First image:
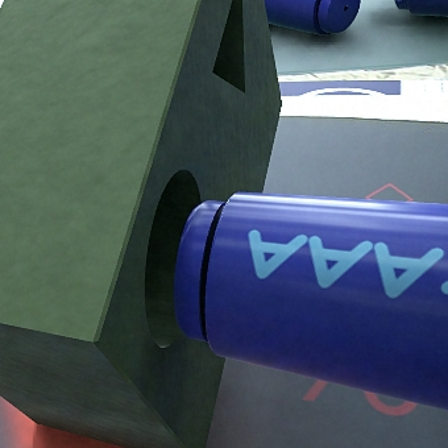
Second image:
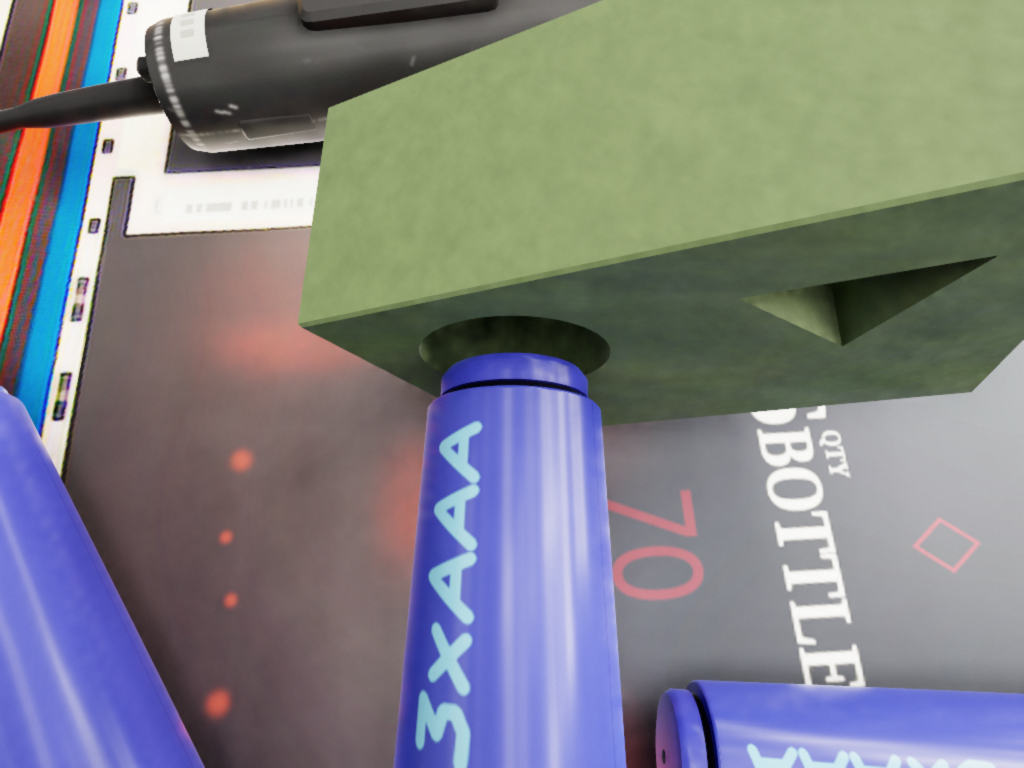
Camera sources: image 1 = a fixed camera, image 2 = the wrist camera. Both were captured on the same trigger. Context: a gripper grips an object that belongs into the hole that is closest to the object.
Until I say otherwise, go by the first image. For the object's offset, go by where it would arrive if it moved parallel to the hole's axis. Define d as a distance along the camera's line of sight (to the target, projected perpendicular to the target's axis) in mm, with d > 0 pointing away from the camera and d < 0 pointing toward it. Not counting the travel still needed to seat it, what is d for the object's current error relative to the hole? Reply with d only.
1

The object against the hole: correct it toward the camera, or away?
toward the camera

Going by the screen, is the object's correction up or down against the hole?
The correction is up on the screen.
